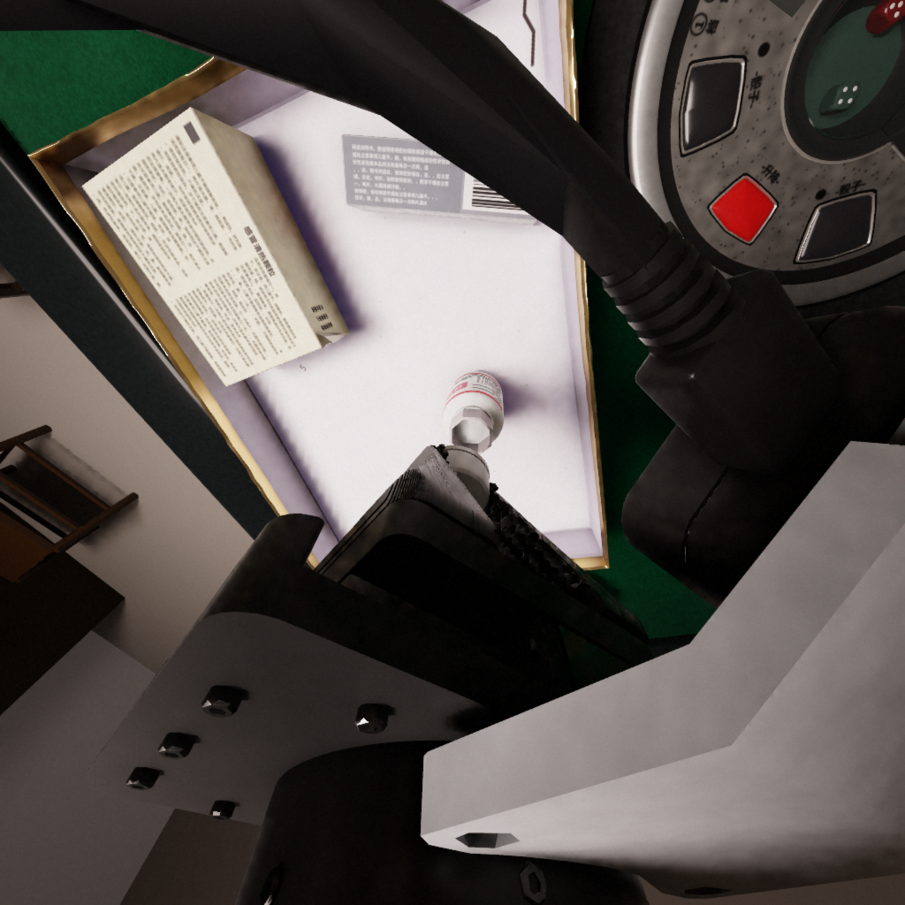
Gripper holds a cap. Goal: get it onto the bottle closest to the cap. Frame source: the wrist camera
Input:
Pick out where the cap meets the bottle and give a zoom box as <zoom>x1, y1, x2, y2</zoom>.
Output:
<zoom>370, 410, 520, 560</zoom>
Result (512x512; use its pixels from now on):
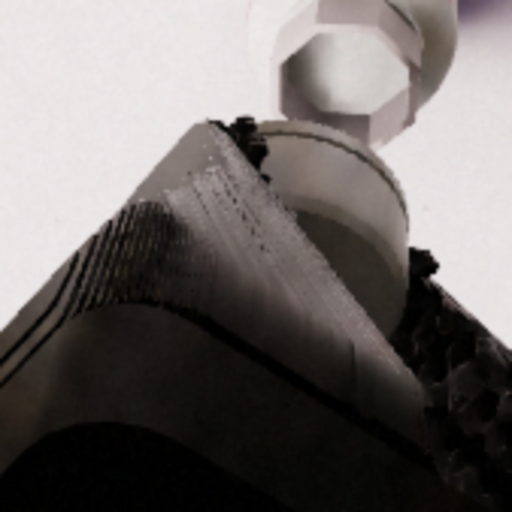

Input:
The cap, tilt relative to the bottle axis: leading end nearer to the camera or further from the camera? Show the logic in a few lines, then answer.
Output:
Leading end at (289, 214)
10 mm back along its center line: (282, 268)
If it were straight, that would be at (280, 262)
The difference has a component of 5.6 px further from the camera
At about 6.74 px/mm, that's 5.6 / 6.74 = 0.8 mm
Its rear end leans asin(0.8 / 10) = 5° that way, so its leading end points nearer to the camera
Answer: Nearer

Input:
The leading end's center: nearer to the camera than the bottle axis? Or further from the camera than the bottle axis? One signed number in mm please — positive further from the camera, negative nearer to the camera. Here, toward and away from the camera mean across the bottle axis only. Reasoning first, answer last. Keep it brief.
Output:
Leading end at (289, 214), bottle at (343, 91)
Gap along the axis ≈ 38.0 mm
Pushed straight on, it lands at (313, 76)
Its miss has a component of 10.8 px nearer to the camera
Scale that way ≈ 5.71 px/mm
Offset = 10.8 / 5.71 = 1.9 mm
Answer: -1.9
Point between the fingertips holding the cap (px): (279, 224)
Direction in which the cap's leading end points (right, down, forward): [0.08, -0.58, 0.81]
